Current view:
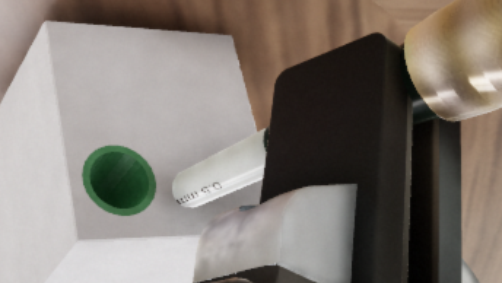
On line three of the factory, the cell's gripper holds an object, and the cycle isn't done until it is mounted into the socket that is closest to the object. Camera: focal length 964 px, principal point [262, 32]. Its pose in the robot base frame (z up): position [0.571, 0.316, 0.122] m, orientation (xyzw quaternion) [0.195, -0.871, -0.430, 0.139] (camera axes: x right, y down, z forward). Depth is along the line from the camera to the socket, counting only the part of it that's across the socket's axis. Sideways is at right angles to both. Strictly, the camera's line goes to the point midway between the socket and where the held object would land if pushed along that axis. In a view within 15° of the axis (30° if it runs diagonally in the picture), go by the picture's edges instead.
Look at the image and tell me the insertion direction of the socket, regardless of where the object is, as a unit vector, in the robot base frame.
[0.00, 1.00, 0.00]
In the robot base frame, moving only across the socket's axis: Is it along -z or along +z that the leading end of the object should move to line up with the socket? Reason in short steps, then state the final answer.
Move right ≈ -9.5 mm, along [-0.81, 0.00, 0.59]
Move to the far side ≈ -5.0 mm, along [-0.59, 0.00, -0.81]
z: -9.5 × 0.59 + -5.0 × -0.81 = -1.6 mm
=> -z
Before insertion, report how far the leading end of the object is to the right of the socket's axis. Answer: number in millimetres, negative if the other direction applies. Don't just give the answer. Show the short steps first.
Leading end at [181, 192], socket at [119, 179]
Gap along the axis ≈ 1.7 mm
Pushed straight in, it lands at [177, 196]
Its miss has a component of 55.2 px right
Scale that way ≈ 5.82 px/mm
Offset = 55.2 / 5.82 = 9.5 mm
=> 9.5
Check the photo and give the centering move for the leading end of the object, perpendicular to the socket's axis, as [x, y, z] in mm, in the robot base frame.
[10.6, 0.0, -1.5]
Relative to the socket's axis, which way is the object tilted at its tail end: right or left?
Right
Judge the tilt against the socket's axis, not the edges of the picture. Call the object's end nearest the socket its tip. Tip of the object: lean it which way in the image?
Right
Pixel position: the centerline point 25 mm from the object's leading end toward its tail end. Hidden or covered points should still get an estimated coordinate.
[287, 143]
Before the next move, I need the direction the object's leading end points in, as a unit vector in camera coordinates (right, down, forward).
[-0.71, 0.41, 0.57]
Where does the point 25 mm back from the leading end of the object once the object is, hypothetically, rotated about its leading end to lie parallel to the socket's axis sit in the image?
[246, 121]
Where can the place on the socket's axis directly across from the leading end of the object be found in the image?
[123, 175]
